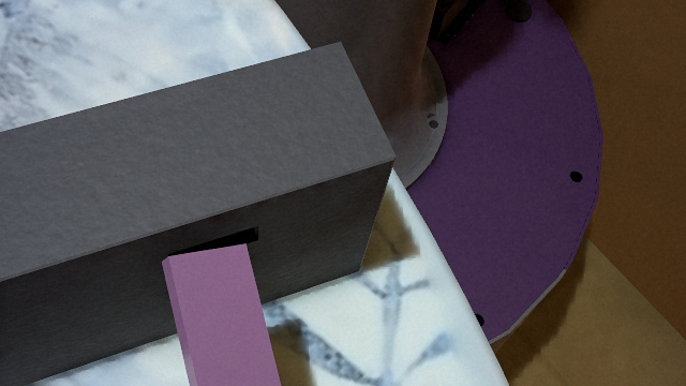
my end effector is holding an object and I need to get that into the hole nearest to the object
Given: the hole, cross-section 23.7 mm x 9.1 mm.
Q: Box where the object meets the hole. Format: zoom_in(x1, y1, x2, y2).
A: zoom_in(70, 106, 350, 386)
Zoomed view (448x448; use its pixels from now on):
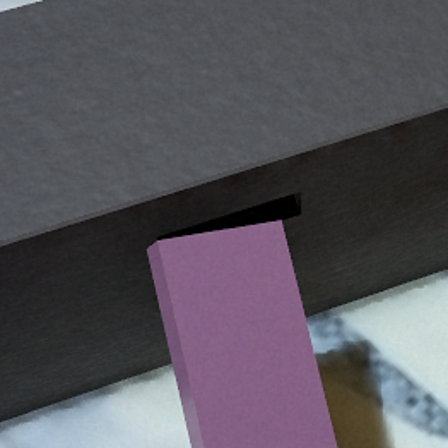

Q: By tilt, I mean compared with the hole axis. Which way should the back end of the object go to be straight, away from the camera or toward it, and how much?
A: Toward the camera, 12 degrees.

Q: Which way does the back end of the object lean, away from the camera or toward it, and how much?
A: Away from the camera, 12 degrees.

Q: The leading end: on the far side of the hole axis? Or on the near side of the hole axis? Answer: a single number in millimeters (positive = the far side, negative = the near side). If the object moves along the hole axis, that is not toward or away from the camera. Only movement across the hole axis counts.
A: -15

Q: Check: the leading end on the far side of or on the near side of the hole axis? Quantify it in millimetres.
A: Near side, 15 mm

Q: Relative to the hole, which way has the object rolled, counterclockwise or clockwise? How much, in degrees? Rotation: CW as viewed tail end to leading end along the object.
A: Clockwise, 19°

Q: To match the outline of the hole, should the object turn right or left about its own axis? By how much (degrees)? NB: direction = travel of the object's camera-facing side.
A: Left, 19°

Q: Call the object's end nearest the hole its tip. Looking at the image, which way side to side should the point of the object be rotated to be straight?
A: Left

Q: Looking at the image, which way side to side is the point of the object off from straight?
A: Right
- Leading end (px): [215, 234]
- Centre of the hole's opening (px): [231, 225]
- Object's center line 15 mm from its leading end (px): [238, 333]
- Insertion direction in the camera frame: [-0.37, -0.84, 0.39]
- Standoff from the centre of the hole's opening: 7 mm
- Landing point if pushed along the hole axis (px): [201, 195]
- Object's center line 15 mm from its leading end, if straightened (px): [247, 325]
